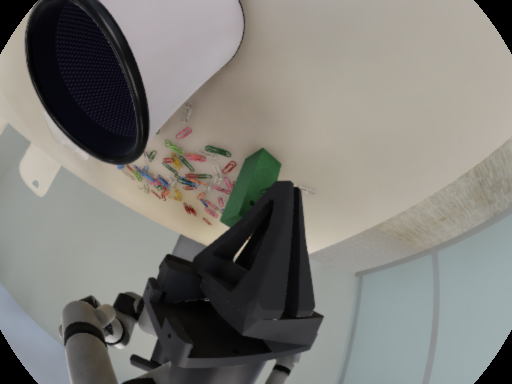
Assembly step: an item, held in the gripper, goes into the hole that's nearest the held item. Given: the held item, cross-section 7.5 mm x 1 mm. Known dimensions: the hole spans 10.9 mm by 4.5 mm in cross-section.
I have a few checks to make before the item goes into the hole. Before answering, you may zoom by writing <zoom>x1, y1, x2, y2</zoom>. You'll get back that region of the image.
<zoom>200, 140, 300, 240</zoom>
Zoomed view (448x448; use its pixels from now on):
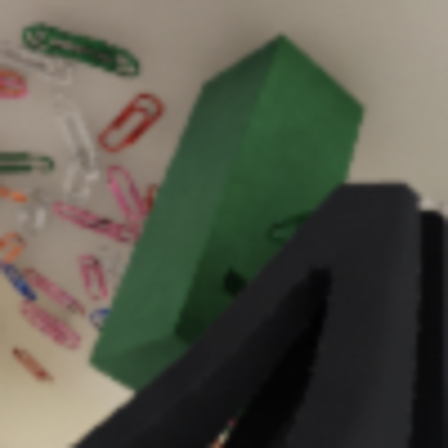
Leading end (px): (273, 239)
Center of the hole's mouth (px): (247, 293)
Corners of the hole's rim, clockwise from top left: (228, 266), (273, 299), (267, 320), (220, 288)
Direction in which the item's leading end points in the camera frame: [-0.70, 0.22, 0.68]
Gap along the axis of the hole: 10.8 mm
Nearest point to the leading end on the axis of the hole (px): (290, 278)
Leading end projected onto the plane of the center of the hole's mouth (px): (231, 257)
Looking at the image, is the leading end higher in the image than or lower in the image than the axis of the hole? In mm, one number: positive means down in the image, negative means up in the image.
-6.9
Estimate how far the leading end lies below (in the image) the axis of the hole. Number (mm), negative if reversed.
-6.9
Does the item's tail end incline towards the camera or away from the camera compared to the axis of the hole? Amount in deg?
Hard to tell from this view: probably between 15.0° towards and 21.0° away. I'd look again from closer, or from another side.
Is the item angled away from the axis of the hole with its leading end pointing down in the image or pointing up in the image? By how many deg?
Hard to tell from this view: somewhere between 19.0° up and 17.0° down. I'd look again from closer, or from another side.
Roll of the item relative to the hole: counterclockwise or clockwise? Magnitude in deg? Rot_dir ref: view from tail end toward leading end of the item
Can't tell exactly from this view: probably between 10.0° clockwise and 24.0° counterclockwise. A closer look or another angle would help.
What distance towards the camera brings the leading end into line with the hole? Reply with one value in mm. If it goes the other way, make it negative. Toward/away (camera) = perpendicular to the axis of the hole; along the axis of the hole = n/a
-0.4
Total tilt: 5.0°
